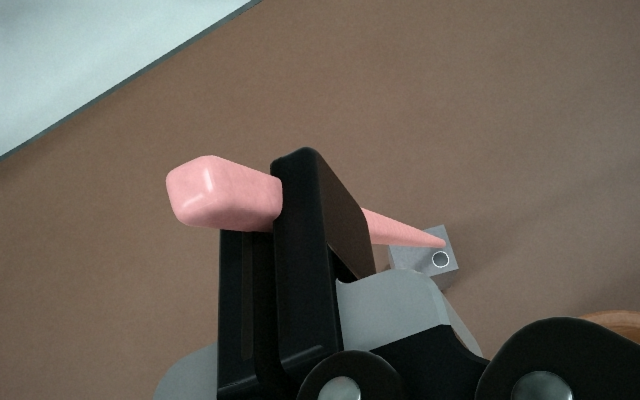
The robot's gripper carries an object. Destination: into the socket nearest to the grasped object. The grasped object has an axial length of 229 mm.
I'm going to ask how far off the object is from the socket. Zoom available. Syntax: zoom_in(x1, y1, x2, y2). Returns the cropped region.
zoom_in(390, 200, 490, 300)
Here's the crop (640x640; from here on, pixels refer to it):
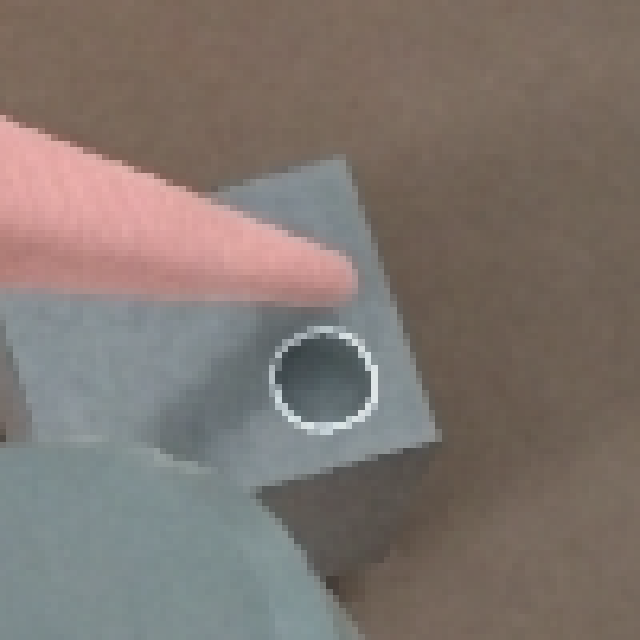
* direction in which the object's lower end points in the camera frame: [0.33, 0.10, 0.94]
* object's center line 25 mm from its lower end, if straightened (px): (357, 198)
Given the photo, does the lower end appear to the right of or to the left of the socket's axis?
right
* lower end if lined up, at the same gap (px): (326, 371)
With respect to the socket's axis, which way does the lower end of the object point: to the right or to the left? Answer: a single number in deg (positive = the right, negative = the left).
11
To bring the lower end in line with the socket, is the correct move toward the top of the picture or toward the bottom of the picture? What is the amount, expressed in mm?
7.2 mm down
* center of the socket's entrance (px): (323, 379)
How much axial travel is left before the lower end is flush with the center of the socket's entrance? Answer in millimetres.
Unclear when looking along the axis: about 0 to 20 mm. A side view would settle it.
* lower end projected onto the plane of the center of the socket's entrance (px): (332, 289)
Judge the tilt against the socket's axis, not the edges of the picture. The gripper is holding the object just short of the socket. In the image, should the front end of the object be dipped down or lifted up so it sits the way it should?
down
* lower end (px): (334, 280)
